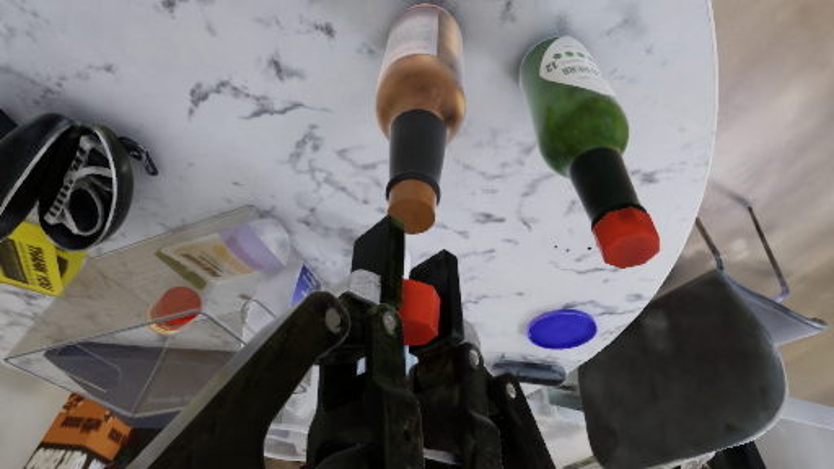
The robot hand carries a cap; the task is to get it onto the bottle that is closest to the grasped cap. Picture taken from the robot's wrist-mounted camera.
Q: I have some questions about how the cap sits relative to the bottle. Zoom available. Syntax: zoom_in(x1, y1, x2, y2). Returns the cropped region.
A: zoom_in(320, 190, 510, 380)
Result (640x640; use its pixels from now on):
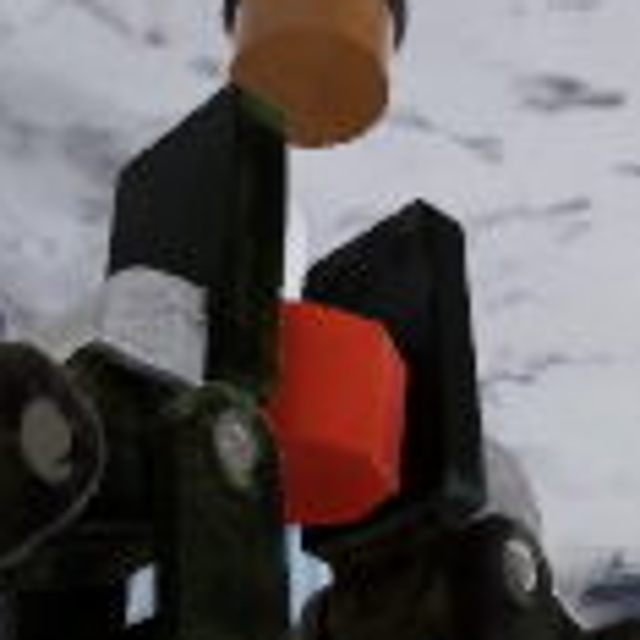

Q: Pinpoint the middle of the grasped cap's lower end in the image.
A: (290, 358)

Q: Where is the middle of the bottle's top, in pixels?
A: (308, 90)

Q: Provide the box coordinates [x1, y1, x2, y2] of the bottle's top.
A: [226, 26, 390, 149]

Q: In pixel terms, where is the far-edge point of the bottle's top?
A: (303, 149)

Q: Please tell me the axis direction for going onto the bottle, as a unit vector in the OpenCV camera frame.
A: [0.05, -0.71, 0.70]

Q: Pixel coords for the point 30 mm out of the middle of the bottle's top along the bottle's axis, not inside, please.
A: (292, 282)

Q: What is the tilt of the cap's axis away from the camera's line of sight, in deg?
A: 62

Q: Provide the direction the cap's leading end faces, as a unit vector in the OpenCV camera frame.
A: [0.04, -0.80, 0.60]

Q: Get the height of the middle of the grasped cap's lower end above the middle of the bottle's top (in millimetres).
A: 37

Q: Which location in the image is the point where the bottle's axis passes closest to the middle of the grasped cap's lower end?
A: (288, 333)

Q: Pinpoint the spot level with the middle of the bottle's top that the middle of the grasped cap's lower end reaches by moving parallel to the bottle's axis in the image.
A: (309, 115)

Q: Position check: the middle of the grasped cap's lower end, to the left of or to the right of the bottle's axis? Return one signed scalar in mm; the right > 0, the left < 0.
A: 0

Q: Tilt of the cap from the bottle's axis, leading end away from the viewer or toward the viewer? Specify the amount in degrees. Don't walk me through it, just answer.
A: 8 deg toward

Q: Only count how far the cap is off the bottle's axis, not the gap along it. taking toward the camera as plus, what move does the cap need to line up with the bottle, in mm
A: +4 mm

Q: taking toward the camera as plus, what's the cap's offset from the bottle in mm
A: -4 mm

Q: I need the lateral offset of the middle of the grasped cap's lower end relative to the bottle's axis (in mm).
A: 4
